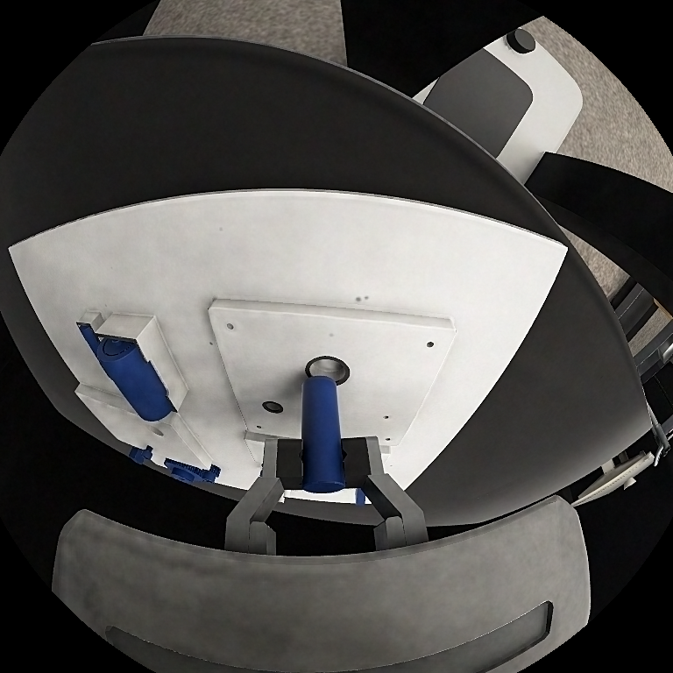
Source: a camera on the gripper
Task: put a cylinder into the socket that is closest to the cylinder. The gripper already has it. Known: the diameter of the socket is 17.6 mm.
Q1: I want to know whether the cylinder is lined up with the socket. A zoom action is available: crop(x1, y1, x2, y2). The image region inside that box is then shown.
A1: crop(200, 330, 410, 540)
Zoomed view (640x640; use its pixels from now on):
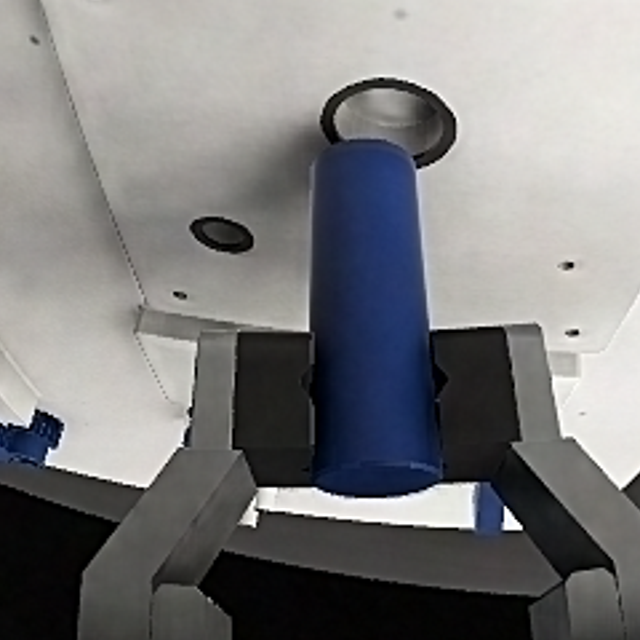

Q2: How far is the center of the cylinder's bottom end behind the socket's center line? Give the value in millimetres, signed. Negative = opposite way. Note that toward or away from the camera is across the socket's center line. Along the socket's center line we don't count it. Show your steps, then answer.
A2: Leading end at [363, 169], socket at [388, 127]
Gap along the axis ≈ 7.3 mm
Pushed straight in, it lands at [368, 133]
Its miss has a component of 8.7 px away from the viewer
Scale that way ≈ 4.06 px/mm
Offset = 8.7 / 4.06 = 2.1 mm
Final answer: 2.1

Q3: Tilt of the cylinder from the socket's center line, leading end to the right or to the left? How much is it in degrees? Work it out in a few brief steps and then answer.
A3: Leading end at [363, 169]
30 mm back along its center line: [370, 343]
If it were straight, that would be at [340, 341]
The difference has a component of 29.3 px to the right
At about 7.48 px/mm, that's 29.3 / 7.48 = 3.9 mm
Its back end leans asin(3.9 / 30) = 7° that way, so its leading end points to the left
Final answer: left, 7 deg

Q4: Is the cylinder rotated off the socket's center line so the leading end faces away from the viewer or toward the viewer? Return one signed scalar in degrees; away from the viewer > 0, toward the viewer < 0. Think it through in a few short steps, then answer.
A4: Leading end at [363, 169]
30 mm back along its center line: [370, 343]
If it were straight, that would be at [340, 341]
The difference has a component of 0.0 px toward the viewer
At about 3.18 px/mm, that's 0.0 / 3.18 = 0.0 mm
Its back end leans asin(0.0 / 30) = 0° that way
Final answer: 0

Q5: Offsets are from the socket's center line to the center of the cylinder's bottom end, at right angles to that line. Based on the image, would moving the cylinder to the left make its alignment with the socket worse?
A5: Yes

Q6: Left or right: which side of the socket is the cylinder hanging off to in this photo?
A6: left
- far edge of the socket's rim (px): [383, 162]
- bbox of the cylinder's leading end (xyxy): [311, 135, 415, 199]
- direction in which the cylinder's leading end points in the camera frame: [-0.07, -0.66, 0.75]
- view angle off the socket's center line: 49 deg
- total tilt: 7 deg
